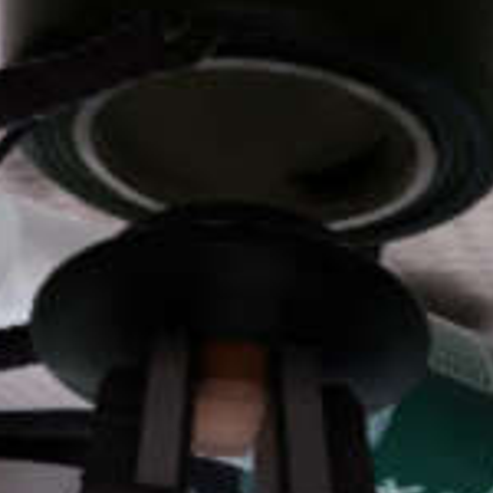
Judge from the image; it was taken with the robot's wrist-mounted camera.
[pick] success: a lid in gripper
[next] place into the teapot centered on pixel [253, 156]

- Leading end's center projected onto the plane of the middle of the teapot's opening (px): (247, 155)
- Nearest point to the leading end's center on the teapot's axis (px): (240, 278)
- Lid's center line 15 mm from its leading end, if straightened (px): (224, 367)
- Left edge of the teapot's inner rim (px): (88, 138)
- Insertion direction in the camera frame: [0.10, -0.92, 0.38]
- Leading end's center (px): (233, 277)
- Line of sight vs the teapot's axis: 62°
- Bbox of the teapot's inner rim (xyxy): [88, 69, 418, 227]
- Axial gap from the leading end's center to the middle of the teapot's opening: 22 mm
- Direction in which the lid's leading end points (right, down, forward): [0.06, -0.85, 0.53]
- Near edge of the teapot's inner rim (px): (263, 69)
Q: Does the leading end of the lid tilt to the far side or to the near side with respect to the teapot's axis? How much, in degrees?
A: 10° to the far side
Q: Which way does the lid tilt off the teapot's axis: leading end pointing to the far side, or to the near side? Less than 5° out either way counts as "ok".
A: Far side
